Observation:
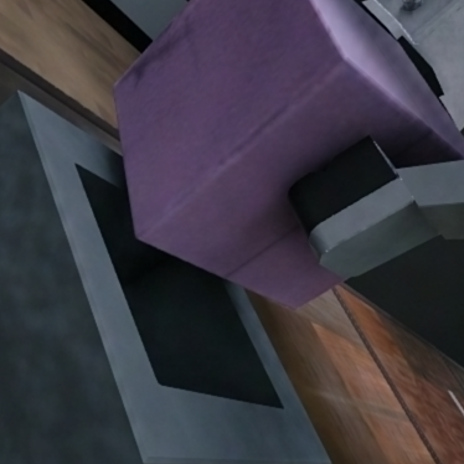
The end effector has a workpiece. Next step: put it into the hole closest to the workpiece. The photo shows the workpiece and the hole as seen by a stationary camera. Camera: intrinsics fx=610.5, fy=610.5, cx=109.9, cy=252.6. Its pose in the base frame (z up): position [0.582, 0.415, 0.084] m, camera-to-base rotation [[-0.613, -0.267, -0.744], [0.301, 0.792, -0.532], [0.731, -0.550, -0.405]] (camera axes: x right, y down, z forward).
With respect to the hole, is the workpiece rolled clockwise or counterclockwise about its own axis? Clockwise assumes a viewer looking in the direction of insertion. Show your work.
Across its leading end, its midline runs from [120, 154] to [268, 233]
Matched to the hole, that would run from [125, 172] to [262, 217]
So it's rolled about 13° clockwise
Final answer: Clockwise
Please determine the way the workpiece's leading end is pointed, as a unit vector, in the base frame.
[-0.20, -0.06, -0.98]
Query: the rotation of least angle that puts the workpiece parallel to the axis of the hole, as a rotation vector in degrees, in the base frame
[4, -12, 0]
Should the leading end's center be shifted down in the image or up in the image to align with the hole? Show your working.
Leading end at [201, 197], hole at [183, 290]
Gap along the axis ≈ 9.8 mm
Pushed straight in, it lands at [169, 220]
Its miss has a component of 64.7 px up in the image
Scale that way ≈ 4.35 px/mm
Offset = 64.7 / 4.35 = 14.9 mm
Final answer: Down
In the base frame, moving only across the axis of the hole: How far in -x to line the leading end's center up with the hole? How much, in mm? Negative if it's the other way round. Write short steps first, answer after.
Move down in the image ≈ 14.9 mm, along [-0.52, 0.85, 0.00]
Move away from the camera ≈ -20.9 mm, along [-0.85, -0.52, 0.00]
x: 14.9 × -0.52 + -20.9 × -0.85 = 10.0 mm
Final answer: -10.0
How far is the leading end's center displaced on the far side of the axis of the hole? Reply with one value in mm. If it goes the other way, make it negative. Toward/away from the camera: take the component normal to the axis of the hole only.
20.9
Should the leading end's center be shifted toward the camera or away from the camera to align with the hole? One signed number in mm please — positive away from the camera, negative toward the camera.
-20.9
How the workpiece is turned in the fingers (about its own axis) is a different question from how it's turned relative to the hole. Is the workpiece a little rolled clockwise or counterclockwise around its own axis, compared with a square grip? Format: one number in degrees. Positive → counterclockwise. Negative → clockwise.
-12
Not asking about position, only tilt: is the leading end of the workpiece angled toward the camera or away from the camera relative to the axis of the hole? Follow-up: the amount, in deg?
Away, 12°
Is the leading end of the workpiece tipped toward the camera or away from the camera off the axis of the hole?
Away
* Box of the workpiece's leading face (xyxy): [110, 86, 295, 312]
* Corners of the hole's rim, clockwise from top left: [73, 161], [199, 233], [284, 409], [158, 385]
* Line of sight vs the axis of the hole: 70°
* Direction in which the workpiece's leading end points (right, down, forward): [-0.61, 0.54, 0.58]
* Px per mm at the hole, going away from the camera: 1.6
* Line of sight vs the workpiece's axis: 64°
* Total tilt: 12°
